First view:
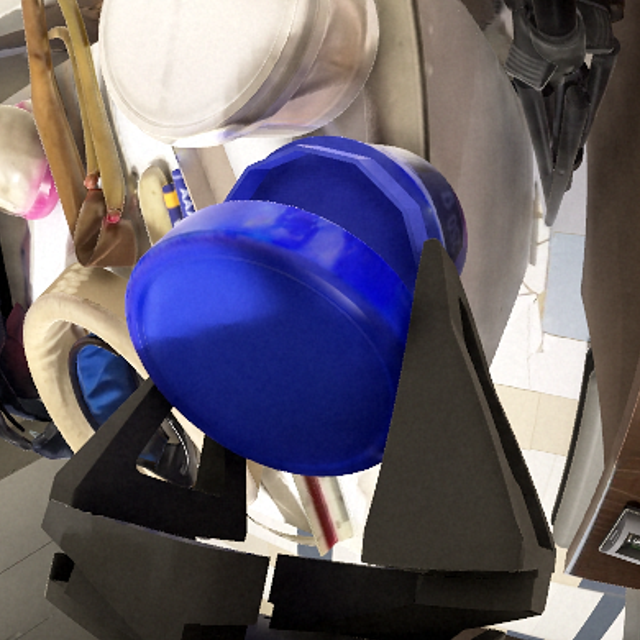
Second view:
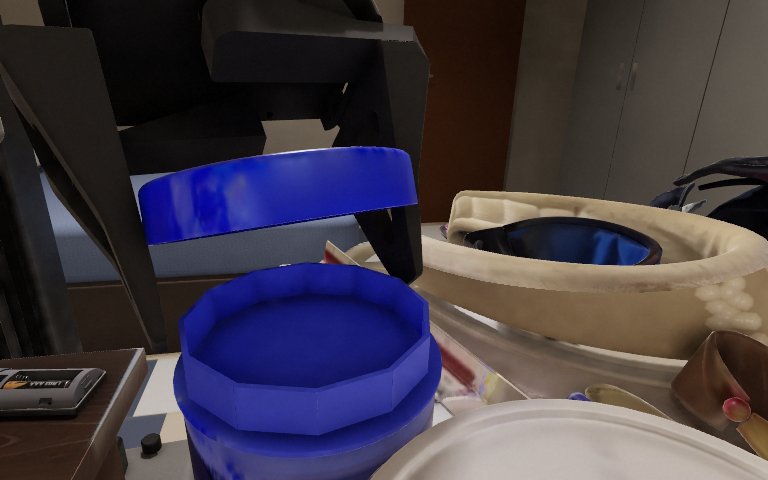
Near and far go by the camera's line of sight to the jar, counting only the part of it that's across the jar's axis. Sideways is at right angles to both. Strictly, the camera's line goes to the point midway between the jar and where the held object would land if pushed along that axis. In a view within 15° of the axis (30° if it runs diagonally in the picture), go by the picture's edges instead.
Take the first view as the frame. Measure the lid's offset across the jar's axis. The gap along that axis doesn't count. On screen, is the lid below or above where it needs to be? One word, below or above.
below
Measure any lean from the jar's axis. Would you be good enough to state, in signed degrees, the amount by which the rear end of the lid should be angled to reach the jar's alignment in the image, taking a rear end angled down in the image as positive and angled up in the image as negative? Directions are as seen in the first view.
-19.8°
